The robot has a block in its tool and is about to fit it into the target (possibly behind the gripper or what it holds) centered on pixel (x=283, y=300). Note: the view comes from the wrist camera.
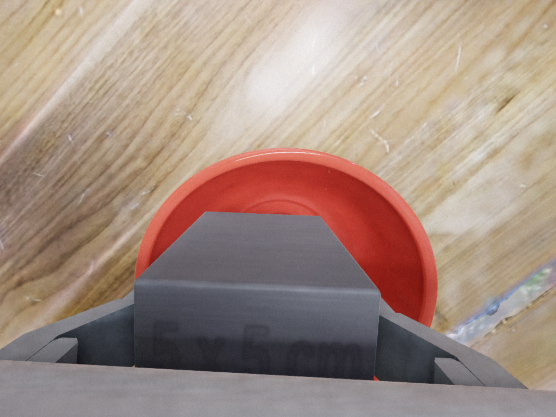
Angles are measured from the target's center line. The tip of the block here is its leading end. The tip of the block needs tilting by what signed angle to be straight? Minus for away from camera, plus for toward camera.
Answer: +5°

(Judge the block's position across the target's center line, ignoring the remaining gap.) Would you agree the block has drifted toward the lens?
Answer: Yes

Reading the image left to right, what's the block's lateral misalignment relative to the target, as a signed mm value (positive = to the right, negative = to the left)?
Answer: -11.1 mm

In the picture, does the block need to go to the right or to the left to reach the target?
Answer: It needs to go to the right.

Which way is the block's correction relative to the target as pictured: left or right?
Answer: Right
